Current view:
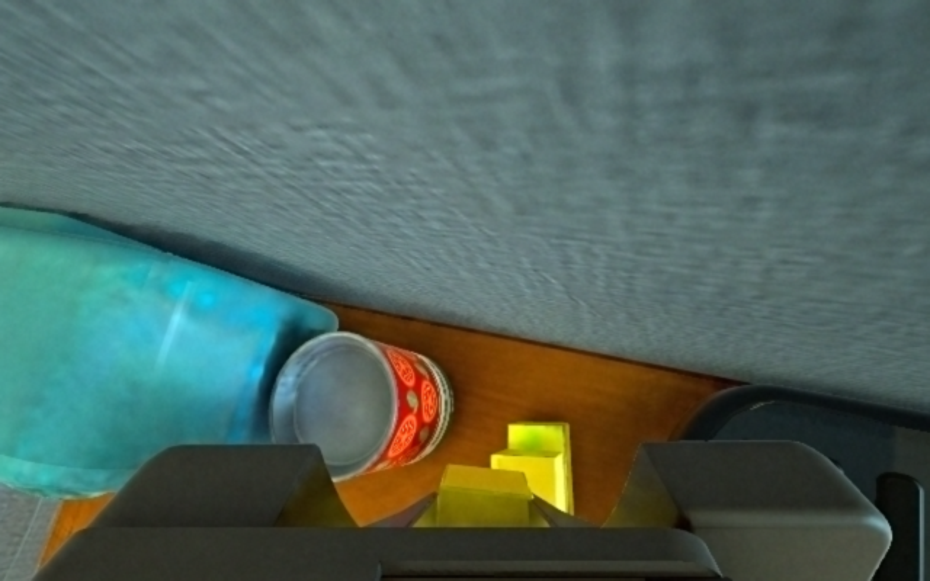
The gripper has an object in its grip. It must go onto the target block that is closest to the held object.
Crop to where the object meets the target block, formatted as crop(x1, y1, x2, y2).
crop(430, 401, 610, 581)
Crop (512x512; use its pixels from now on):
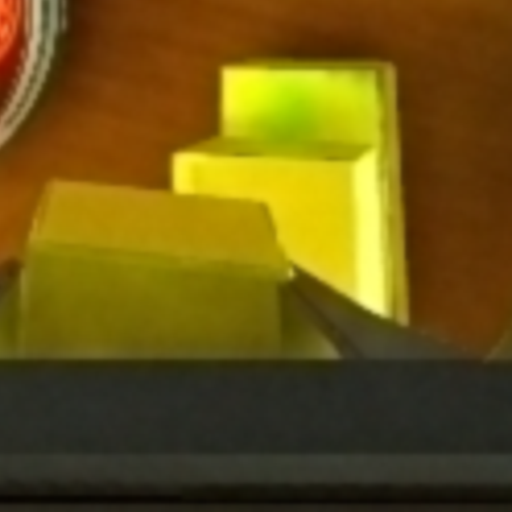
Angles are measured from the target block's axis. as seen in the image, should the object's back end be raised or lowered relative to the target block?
it should be raised.
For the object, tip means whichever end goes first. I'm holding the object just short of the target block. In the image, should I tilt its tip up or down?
Down
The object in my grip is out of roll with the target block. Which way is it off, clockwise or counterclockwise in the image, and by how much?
Clockwise, by 6.8°.
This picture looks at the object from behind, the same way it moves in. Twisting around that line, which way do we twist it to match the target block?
Counterclockwise.
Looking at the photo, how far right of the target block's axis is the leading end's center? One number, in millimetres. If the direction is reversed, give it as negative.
-10
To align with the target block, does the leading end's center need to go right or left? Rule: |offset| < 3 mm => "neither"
right
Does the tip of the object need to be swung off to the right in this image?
Yes.
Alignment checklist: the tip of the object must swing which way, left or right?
right
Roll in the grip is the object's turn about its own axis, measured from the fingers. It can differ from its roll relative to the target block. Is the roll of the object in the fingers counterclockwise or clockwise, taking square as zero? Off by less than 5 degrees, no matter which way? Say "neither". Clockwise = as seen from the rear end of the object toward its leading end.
clockwise
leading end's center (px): [148, 303]
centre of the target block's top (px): [265, 264]
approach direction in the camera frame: [0.30, 0.26, 0.92]
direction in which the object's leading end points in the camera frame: [0.04, 0.15, 0.99]
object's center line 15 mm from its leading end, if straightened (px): [115, 329]
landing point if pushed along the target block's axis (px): [201, 262]
